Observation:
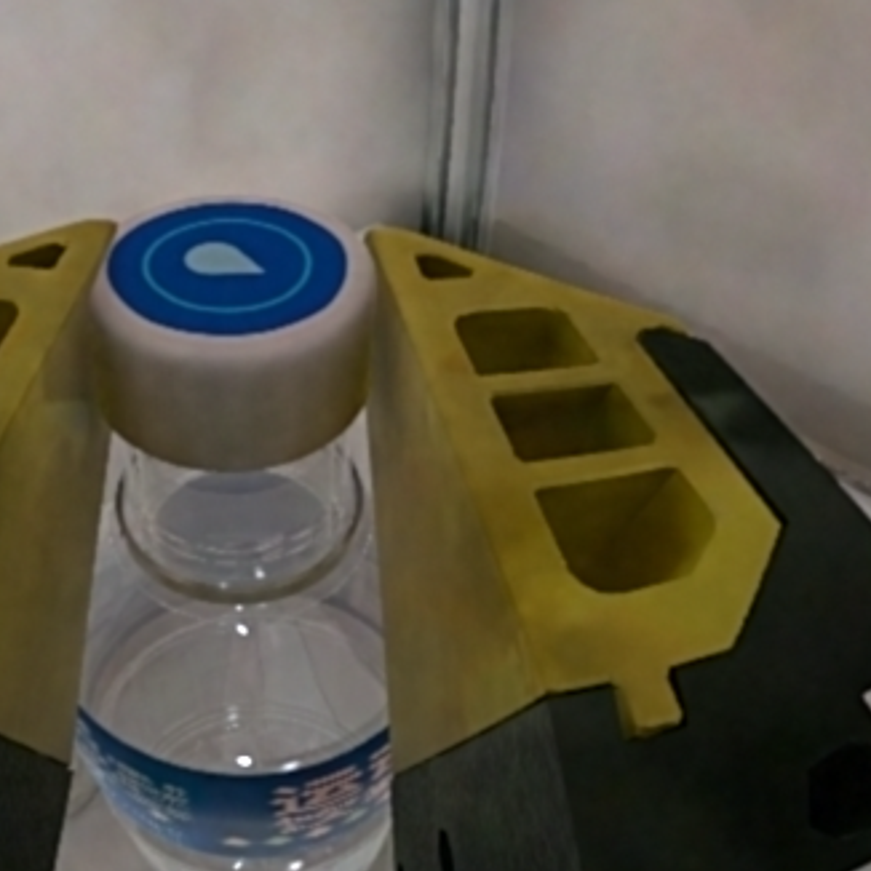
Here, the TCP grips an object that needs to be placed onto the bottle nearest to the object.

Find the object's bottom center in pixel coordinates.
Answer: (230, 372)

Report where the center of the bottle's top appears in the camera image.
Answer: (234, 418)

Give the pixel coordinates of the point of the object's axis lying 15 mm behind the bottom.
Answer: (227, 263)

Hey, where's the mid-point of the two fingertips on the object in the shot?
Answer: (231, 262)

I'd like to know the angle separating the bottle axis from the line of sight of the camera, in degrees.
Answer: 44.0°

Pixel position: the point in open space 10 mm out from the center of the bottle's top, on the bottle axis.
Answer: (230, 355)

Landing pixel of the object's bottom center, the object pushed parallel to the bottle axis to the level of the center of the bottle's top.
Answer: (233, 407)

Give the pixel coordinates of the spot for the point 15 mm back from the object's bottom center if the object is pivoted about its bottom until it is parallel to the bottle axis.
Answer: (224, 264)

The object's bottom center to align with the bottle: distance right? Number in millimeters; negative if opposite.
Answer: 0

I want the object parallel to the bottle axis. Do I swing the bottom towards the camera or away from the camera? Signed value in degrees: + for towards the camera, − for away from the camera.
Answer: -0.8

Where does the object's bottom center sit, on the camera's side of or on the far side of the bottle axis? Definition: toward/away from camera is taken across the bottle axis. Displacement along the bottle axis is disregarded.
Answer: Far side

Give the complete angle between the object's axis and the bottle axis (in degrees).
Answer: 1.2°
